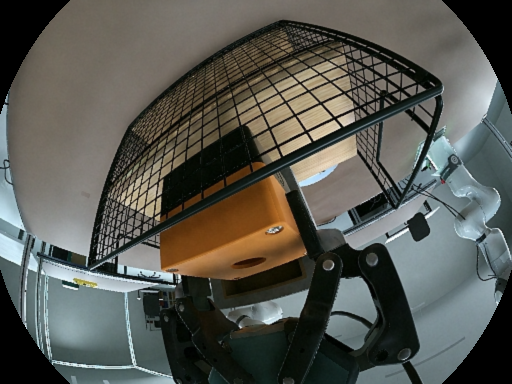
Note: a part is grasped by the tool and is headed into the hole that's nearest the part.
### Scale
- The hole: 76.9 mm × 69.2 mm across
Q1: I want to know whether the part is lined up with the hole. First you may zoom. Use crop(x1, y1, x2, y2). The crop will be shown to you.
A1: crop(150, 70, 400, 320)
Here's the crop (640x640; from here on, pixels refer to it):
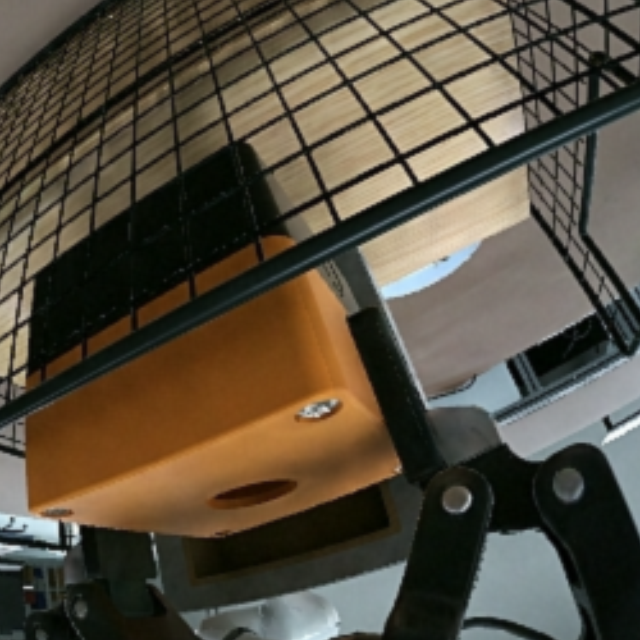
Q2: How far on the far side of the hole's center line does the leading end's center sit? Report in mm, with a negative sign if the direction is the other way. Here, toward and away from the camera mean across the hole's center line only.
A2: -9.4
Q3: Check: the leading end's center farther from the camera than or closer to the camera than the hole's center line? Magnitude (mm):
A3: 9.4 mm closer
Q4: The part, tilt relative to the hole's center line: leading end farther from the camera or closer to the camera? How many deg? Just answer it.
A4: 0.1° closer
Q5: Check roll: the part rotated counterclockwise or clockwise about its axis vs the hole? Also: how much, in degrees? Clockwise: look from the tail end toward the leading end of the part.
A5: 1.7° counterclockwise
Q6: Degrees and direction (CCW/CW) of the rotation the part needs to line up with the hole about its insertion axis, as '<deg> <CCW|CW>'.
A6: 1.7 CW
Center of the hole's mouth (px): [263, 466]
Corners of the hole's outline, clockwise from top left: [169, 416], [333, 345], [392, 526], [195, 578]
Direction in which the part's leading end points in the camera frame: [0.45, 0.42, 0.79]
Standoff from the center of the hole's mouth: 17.7 mm
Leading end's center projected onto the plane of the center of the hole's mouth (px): [307, 425]
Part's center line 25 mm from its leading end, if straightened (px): [249, 392]
